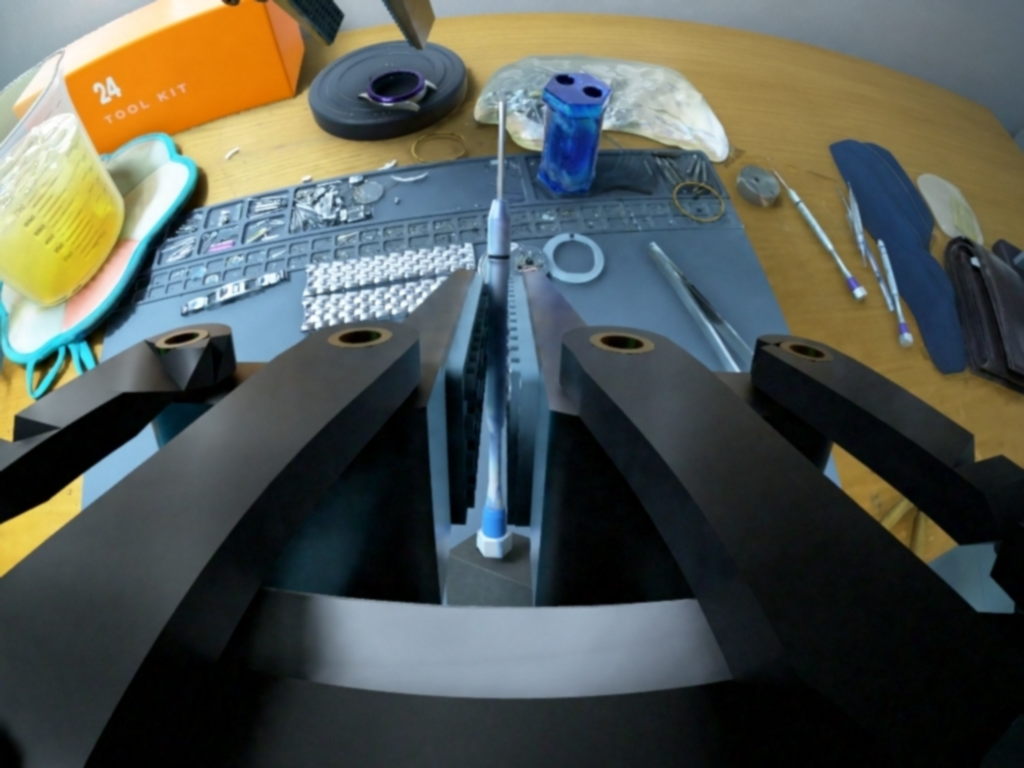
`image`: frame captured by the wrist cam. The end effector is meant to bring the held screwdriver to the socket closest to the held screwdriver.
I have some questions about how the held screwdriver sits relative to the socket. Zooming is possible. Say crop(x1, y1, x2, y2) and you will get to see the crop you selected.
crop(340, 390, 580, 630)
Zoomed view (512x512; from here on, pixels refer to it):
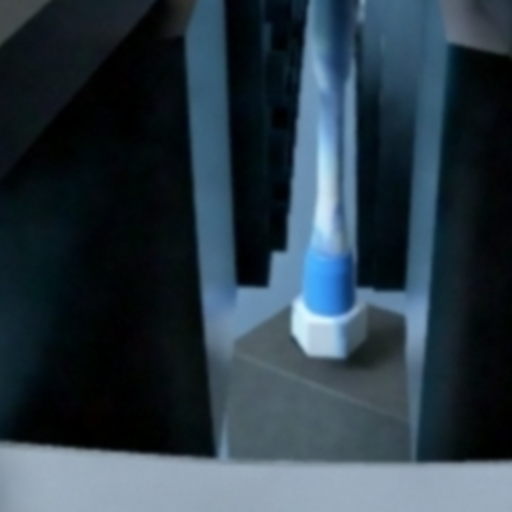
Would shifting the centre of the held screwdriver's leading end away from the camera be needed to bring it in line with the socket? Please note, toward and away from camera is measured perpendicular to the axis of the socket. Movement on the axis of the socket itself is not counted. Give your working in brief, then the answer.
Leading end at (329, 338), socket at (327, 339)
Gap along the axis ≈ 4.3 mm
Pushed straight in, it lands at (328, 365)
Its miss has a component of 26.5 px toward the camera
Scale that way ≈ 3.85 px/mm
Offset = 26.5 / 3.85 = 6.9 mm
So: yes
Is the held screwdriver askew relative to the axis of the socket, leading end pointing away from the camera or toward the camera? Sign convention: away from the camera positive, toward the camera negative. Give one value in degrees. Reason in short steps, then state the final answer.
If it were straight, the held screwdriver would be seen about 59° from end-on
It's seen about 51° from end-on
Its rear end leans 59 - 51 = 8° toward the camera, so its leading end points away from the camera
So: 8
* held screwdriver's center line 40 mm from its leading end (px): (332, 57)
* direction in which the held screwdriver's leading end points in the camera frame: [-0.03, 0.94, 0.33]
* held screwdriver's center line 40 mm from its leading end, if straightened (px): (334, 42)
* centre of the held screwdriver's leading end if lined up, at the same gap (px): (327, 312)
